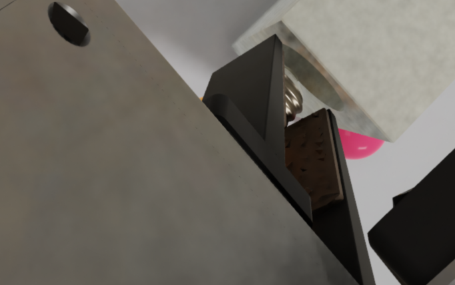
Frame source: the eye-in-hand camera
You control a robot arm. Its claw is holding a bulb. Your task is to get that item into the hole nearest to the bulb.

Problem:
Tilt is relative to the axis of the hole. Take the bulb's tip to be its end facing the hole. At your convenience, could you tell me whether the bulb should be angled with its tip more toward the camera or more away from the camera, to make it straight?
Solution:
Toward
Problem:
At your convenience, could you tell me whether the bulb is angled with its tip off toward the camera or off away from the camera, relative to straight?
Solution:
Away
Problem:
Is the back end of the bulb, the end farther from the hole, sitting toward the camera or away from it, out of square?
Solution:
Toward the camera
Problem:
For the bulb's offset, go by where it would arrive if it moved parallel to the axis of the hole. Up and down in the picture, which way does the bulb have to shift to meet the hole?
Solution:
Down
